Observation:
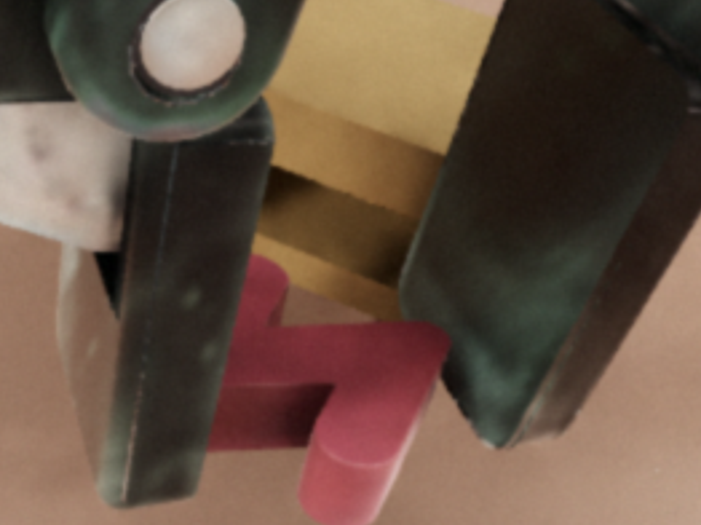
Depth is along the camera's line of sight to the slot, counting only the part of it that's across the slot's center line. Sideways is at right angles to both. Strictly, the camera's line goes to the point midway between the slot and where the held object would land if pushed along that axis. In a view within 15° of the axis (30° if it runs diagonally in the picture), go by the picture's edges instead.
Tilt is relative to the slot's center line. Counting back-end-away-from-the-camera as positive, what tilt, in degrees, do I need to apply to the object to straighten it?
3.0 degrees
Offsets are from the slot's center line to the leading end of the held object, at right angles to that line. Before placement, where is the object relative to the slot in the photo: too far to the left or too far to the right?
It's too far to the right.
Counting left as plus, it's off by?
-5.1 mm
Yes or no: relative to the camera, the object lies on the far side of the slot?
Yes
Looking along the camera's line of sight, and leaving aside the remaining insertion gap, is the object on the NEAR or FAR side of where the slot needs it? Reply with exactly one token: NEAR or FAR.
FAR
